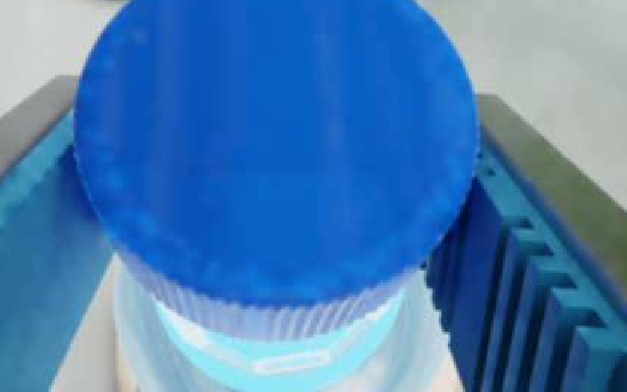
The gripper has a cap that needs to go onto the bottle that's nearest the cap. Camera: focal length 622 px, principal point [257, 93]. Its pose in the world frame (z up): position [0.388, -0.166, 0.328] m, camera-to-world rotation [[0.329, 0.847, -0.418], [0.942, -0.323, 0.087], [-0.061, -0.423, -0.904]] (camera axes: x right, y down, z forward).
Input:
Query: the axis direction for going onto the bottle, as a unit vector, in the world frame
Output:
[0.00, 0.00, -1.00]

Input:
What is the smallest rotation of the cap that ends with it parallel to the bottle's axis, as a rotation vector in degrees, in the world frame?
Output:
[6, 4, 0]

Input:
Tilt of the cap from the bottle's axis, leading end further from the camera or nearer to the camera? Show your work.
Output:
If it were straight, the cap would be seen about 18° from end-on
It's seen about 23° from end-on
Its back end leans 23 - 18 = 5° further from the camera, so its leading end points nearer to the camera
Final answer: Nearer

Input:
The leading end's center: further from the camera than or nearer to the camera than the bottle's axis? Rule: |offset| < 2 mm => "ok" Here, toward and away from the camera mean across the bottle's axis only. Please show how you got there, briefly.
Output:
Leading end at [269, 174], bottle at [270, 223]
Gap along the axis ≈ 5.5 mm
Pushed straight on, it lands at [271, 187]
Its miss has a component of 36.1 px further from the camera
Scale that way ≈ 7.34 px/mm
Offset = 36.1 / 7.34 = 4.9 mm
Final answer: Further

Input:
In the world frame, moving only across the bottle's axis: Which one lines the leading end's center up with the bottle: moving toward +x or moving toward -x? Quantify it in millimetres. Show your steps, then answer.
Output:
Move to the right ≈ -0.9 mm, along [0.19, 0.98, 0.00]
Move further from the camera ≈ -4.9 mm, along [-0.98, 0.19, 0.00]
x: -0.9 × 0.19 + -4.9 × -0.98 = 4.6 mm
Final answer: 4.6 mm +x
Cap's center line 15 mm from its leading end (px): [274, 118]
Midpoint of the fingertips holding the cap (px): [271, 165]
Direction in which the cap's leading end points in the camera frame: [-0.02, 0.51, 0.86]
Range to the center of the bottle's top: 8.4 cm
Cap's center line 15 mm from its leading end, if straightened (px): [263, 131]
